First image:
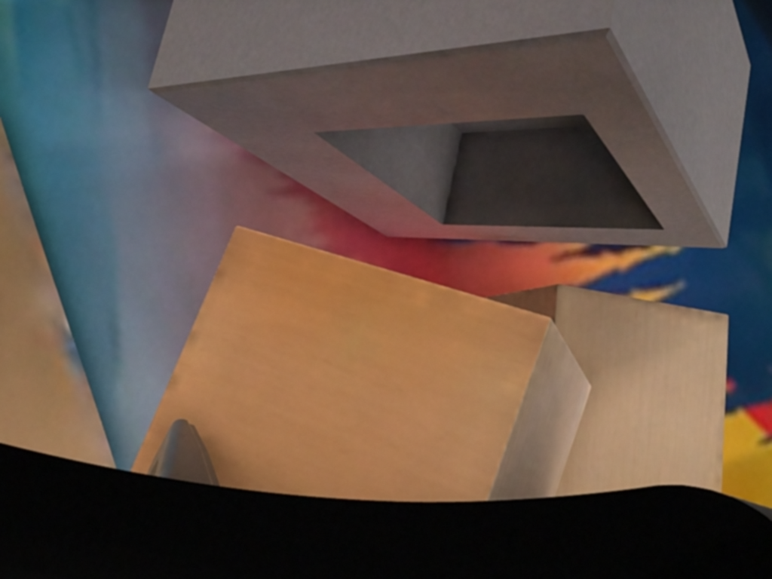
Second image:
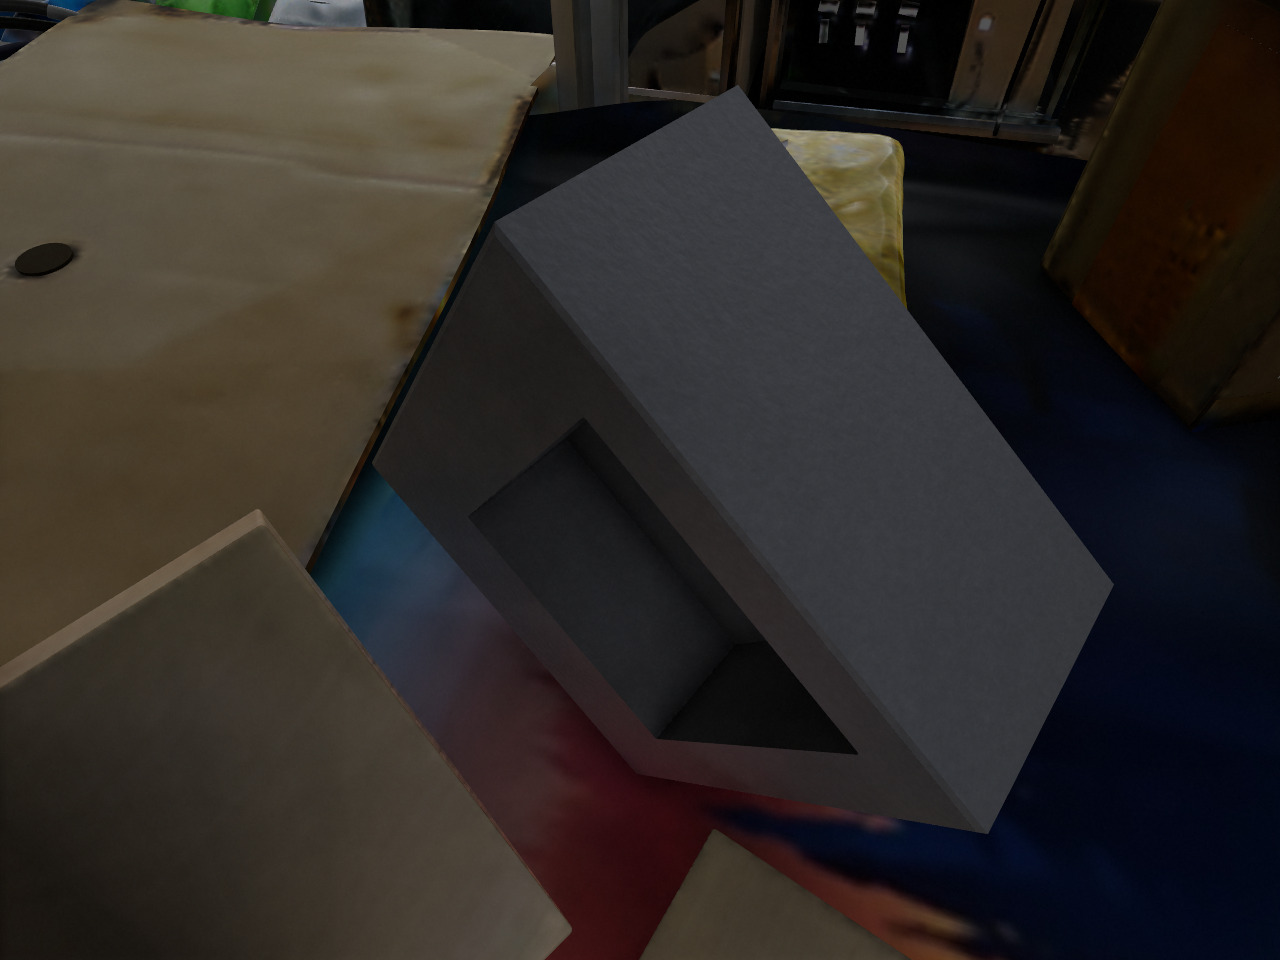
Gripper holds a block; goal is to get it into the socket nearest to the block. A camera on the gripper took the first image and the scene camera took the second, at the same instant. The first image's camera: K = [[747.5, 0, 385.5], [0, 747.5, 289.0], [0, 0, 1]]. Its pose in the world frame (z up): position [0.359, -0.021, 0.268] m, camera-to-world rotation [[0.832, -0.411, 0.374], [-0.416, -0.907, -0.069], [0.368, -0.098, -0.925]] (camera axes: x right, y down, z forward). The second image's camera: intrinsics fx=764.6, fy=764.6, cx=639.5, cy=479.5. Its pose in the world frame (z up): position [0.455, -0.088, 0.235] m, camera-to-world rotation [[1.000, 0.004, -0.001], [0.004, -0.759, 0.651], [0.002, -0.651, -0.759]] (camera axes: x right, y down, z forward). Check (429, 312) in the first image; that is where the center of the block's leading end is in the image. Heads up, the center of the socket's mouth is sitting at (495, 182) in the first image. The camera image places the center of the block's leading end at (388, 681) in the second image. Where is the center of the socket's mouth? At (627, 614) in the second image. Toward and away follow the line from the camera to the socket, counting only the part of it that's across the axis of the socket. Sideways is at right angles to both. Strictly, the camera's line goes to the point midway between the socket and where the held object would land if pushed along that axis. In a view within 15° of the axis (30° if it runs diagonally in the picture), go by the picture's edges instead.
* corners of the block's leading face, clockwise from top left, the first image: (235, 224), (552, 317), (592, 385), (357, 309)
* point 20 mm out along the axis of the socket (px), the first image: (479, 266)
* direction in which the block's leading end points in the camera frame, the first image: [0.36, -0.92, 0.16]
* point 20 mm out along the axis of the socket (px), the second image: (544, 700)
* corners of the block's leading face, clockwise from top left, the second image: (258, 507), (454, 765), (575, 931), (263, 522)
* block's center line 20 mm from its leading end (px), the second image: (257, 781)
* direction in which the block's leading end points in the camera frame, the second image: [0.74, -0.56, 0.38]
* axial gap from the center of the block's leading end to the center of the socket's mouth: 35.1 mm
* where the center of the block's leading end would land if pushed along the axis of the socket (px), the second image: (560, 529)
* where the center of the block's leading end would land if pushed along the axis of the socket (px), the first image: (463, 148)
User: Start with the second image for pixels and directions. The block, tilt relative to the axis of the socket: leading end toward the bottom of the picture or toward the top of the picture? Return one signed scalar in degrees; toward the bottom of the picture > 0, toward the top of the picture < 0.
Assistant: 5
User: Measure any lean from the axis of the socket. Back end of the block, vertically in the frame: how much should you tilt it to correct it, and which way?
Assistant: 5°, down
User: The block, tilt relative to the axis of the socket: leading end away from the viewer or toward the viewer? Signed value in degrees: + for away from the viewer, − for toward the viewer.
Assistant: -7
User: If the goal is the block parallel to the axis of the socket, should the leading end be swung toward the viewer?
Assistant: no
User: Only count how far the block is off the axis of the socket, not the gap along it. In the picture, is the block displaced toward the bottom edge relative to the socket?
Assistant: No
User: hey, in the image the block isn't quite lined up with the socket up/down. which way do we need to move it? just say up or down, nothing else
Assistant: down
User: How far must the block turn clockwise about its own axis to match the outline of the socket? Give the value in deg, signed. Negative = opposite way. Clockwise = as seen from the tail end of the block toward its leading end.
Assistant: -12
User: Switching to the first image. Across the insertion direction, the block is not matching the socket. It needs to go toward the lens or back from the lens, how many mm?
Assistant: Back from the lens, 16.4 mm.
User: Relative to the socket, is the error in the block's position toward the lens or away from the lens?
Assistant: Toward the lens
